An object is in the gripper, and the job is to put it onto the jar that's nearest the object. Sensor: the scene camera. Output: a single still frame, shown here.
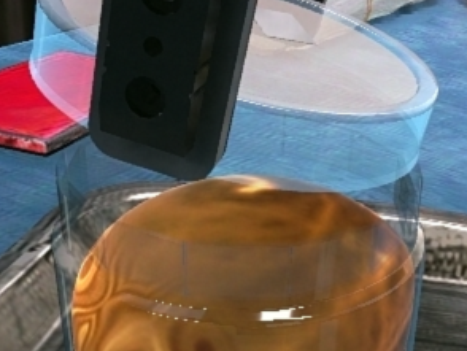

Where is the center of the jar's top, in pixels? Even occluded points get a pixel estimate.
(242, 167)

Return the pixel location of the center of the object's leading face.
(234, 96)

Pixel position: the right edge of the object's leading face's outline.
(416, 137)

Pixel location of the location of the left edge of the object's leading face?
(33, 49)

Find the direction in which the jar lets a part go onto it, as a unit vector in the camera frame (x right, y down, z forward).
[-0.06, 0.85, 0.52]

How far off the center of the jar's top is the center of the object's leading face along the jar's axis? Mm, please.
14.2 mm

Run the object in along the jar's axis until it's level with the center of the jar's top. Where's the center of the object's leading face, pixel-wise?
(234, 157)

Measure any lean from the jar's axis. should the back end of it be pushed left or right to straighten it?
left

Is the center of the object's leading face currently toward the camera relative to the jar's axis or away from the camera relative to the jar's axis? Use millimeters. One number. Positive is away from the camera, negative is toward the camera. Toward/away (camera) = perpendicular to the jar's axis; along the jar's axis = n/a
+5.2

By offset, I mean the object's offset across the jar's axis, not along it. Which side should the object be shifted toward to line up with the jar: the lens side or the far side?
the lens side

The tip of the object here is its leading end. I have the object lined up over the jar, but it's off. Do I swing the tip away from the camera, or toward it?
Toward the camera.

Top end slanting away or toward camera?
toward
